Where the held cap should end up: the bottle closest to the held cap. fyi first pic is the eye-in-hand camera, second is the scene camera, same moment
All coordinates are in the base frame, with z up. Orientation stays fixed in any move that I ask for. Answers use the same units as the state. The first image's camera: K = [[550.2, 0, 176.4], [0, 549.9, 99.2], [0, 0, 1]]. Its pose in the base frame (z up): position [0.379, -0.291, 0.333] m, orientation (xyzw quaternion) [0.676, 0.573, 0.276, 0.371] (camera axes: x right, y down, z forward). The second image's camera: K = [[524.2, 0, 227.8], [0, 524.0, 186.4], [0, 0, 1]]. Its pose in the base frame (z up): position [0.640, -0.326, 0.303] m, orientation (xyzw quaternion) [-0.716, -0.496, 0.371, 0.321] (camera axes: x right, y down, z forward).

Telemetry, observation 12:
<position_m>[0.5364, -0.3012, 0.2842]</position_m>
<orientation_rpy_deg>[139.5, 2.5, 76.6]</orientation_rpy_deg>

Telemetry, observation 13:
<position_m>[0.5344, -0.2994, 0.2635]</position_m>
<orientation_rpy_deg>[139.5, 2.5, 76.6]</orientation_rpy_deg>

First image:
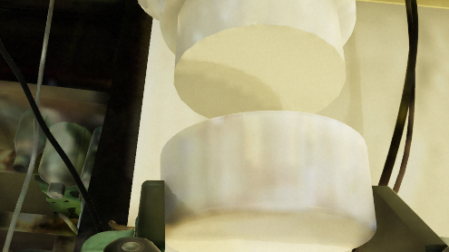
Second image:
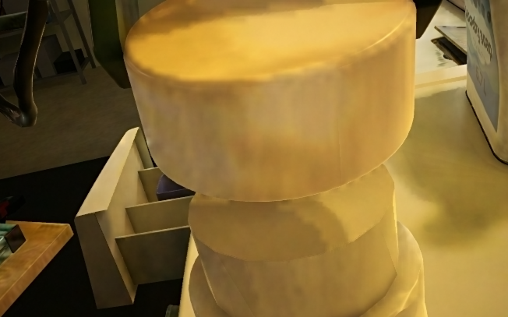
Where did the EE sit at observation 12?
[0.5364, -0.3012, 0.2842]

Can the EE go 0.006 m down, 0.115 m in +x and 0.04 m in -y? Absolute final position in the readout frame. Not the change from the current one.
[0.6494, -0.3394, 0.2575]

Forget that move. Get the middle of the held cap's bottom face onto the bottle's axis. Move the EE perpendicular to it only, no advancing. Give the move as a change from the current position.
[-0.0047, 0.0004, 0.0000]
